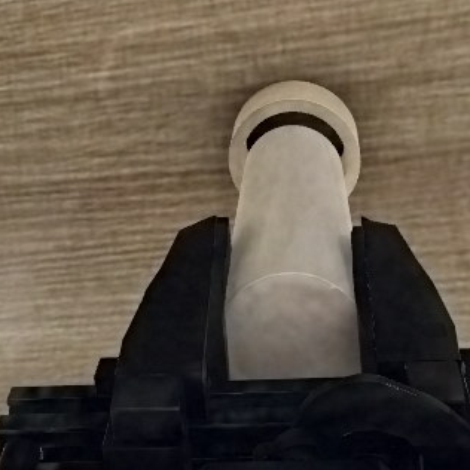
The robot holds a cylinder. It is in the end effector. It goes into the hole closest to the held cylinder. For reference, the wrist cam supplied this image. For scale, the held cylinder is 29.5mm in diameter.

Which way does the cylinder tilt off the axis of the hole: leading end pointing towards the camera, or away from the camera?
Away
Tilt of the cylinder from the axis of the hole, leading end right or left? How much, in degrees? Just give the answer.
1 degree left
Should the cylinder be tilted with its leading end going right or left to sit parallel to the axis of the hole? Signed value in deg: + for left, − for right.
-1
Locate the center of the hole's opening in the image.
(294, 161)
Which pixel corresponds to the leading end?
(293, 172)
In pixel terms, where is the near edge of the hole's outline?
(296, 111)
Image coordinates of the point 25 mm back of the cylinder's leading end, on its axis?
(293, 205)
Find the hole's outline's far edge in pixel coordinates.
(292, 209)
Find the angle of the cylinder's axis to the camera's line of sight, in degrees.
20
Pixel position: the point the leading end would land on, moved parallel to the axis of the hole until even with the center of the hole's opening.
(293, 160)
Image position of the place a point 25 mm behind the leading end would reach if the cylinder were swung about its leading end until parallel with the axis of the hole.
(291, 215)
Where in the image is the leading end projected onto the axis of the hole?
(293, 173)
